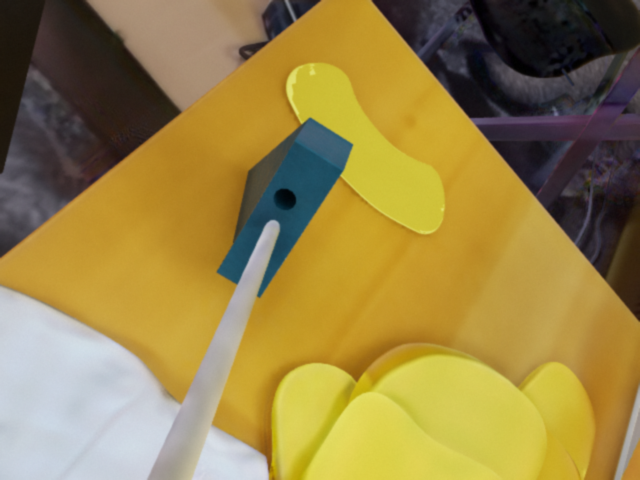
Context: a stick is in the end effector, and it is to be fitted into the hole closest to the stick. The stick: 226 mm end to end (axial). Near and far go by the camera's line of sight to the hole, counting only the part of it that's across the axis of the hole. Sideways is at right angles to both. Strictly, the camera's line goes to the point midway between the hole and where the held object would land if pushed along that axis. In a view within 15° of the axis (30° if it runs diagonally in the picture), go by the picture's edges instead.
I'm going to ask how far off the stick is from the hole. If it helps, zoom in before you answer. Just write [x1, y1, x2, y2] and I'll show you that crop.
[190, 180, 320, 310]
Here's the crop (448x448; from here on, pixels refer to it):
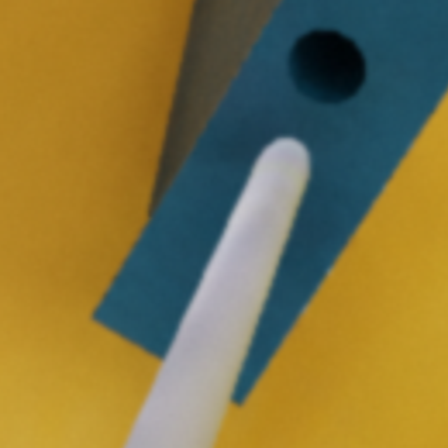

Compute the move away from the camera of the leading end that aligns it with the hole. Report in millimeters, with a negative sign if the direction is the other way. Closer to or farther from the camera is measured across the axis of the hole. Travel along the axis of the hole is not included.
-8.9

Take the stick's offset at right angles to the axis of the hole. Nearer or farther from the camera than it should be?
farther

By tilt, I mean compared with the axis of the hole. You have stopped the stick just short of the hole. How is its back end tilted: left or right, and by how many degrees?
Right, 3°
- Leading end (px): (289, 153)
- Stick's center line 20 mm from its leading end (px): (250, 249)
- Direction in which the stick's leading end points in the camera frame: [0.10, -0.44, 0.89]
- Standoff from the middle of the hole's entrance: 1.9 mm
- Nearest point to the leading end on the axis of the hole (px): (322, 74)
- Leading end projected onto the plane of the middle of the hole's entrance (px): (294, 144)
